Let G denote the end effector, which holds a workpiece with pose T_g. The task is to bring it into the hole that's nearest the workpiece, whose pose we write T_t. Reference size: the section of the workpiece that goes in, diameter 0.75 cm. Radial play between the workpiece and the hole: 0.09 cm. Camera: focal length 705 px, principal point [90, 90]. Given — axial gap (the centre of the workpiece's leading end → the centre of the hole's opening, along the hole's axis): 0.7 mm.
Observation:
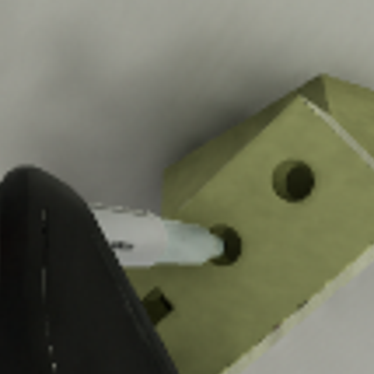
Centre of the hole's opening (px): [221, 245]
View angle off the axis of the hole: 19.4°
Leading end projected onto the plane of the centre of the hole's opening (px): [223, 246]
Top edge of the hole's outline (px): [219, 224]
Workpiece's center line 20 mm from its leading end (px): [179, 242]
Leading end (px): [222, 246]

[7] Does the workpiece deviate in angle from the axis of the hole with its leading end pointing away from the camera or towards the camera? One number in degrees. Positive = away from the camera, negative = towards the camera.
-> -6.0
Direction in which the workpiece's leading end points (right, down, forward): [0.59, 0.22, 0.78]
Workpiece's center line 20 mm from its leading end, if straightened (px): [189, 249]

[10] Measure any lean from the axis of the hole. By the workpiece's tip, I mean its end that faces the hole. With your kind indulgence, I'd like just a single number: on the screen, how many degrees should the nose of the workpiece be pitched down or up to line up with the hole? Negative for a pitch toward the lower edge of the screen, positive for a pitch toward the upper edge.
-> +4.3°

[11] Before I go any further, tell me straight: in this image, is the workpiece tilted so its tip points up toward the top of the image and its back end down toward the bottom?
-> No
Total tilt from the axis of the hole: 7.4°
